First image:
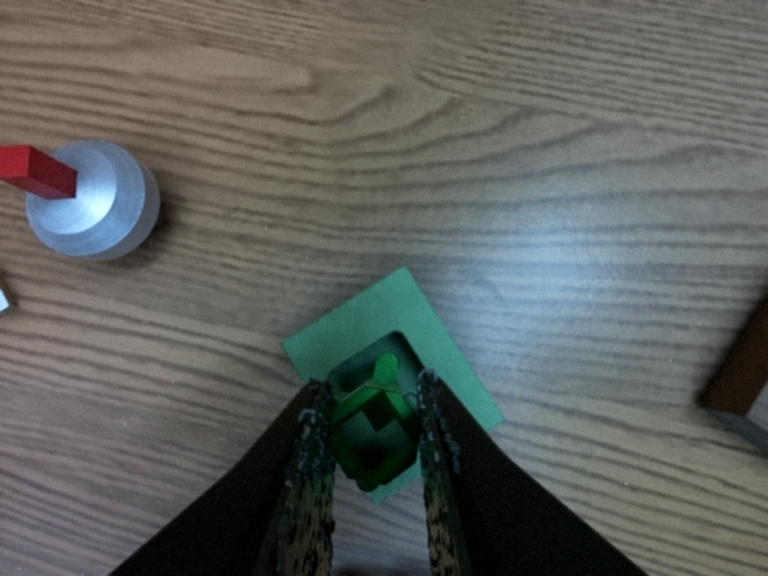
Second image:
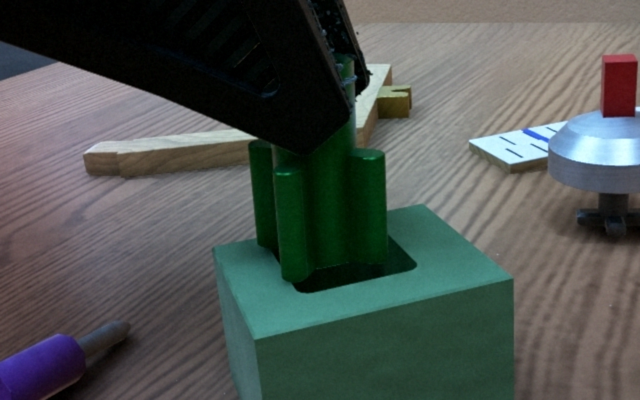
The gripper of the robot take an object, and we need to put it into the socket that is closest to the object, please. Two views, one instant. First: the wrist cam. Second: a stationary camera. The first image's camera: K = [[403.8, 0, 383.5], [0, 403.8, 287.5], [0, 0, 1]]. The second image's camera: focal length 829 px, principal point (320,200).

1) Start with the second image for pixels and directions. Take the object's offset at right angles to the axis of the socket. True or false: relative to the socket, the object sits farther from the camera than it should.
True

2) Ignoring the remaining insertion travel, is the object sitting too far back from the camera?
Yes.

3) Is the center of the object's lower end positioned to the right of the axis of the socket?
No

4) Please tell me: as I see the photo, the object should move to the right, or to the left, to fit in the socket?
To the right

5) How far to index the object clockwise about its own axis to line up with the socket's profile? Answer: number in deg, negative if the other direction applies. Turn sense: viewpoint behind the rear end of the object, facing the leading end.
3

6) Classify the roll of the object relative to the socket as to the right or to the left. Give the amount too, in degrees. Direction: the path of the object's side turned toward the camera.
Right, 3°

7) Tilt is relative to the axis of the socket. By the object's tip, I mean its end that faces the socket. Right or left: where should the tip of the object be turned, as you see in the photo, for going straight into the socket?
right

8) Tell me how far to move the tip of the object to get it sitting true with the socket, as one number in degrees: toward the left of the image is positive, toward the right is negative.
-2°

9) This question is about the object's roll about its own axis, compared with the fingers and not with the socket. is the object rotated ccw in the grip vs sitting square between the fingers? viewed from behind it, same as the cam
yes

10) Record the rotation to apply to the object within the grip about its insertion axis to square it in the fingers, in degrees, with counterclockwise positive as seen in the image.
-32°
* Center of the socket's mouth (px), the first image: (385,389)
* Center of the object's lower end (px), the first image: (380,407)
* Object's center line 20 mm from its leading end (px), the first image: (378,416)
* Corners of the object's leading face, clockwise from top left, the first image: (323,397), (390,349), (439,418), (370,469)
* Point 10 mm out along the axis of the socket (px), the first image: (384,393)
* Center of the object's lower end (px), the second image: (320,250)
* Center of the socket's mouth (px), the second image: (341,256)
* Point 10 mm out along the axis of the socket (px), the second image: (337,217)
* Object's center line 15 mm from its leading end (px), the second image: (317,192)
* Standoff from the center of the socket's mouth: 1 mm
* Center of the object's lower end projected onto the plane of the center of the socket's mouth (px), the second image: (321,253)
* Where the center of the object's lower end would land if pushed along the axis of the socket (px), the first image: (380,407)
